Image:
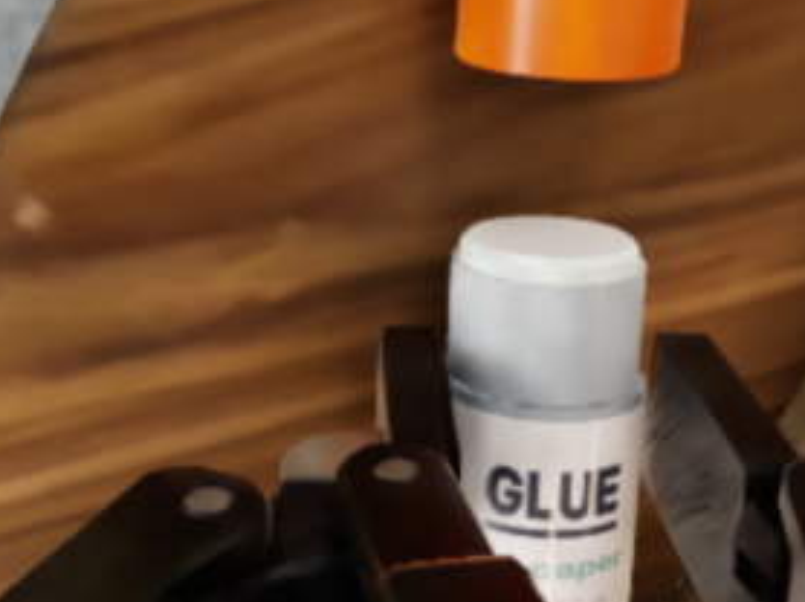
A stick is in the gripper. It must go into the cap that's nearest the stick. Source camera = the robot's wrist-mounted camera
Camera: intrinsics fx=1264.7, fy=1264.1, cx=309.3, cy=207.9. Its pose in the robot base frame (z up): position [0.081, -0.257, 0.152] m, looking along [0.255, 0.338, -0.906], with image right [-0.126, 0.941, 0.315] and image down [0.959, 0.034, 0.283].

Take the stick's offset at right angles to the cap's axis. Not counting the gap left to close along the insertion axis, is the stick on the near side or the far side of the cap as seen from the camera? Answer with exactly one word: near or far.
near
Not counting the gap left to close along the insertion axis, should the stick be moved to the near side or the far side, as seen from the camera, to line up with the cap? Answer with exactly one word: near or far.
far
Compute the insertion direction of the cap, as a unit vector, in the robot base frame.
[-0.99, -0.11, 0.00]
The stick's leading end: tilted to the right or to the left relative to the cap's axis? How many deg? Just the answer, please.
Left, 1.5°
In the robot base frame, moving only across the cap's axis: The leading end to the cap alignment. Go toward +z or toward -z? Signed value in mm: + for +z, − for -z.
-2.8
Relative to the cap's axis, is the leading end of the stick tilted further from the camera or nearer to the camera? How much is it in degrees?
Further, 2.8°
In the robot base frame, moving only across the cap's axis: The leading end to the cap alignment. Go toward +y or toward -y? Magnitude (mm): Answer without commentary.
+y, 1.9 mm
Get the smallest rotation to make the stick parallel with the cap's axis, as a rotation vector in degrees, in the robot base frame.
[0, 3, 0]
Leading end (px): (549, 234)
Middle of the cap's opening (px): (565, 59)
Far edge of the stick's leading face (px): (551, 213)
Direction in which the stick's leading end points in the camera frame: [0.01, -0.97, -0.24]
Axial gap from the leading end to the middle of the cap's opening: 21.8 mm
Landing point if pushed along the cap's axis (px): (563, 63)
